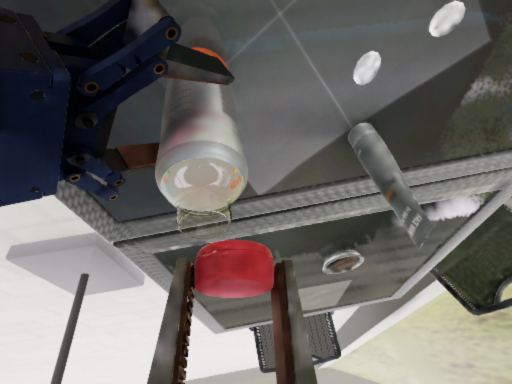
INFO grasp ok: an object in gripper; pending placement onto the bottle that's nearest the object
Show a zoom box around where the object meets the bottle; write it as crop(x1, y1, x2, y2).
crop(140, 140, 330, 330)
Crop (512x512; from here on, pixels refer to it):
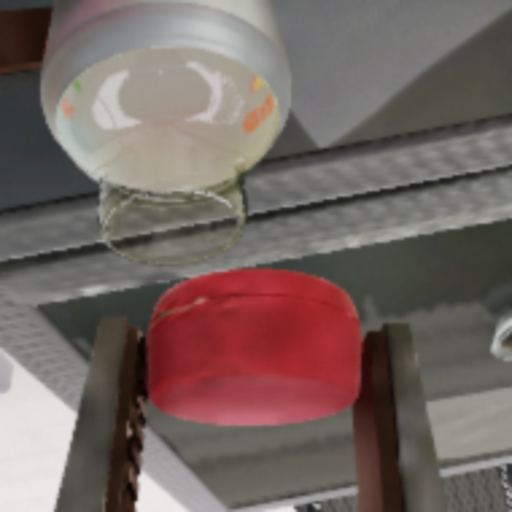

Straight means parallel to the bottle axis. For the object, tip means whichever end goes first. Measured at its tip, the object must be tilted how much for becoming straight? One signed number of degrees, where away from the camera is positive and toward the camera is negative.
+5°

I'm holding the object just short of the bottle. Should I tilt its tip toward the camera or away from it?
Away from the camera.

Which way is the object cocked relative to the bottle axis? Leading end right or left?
right

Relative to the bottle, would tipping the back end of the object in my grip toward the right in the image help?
Yes

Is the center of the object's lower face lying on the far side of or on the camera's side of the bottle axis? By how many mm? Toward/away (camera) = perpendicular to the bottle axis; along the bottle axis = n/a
camera's side, 4 mm

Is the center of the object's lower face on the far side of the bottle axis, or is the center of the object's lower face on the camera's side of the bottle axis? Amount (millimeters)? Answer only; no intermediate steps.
camera's side, 4 mm
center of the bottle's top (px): (174,230)
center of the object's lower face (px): (256,306)
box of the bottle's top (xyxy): [101, 188, 244, 266]
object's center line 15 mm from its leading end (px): (254,386)
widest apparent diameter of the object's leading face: 197 px
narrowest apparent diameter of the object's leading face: 74 px
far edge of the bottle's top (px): (180,265)
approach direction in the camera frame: [-0.15, -0.77, 0.63]
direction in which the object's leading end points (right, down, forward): [-0.03, -0.82, 0.57]
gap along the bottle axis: 21 mm
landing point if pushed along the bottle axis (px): (245,213)
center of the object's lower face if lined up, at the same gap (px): (177,323)
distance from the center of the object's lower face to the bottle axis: 15 mm
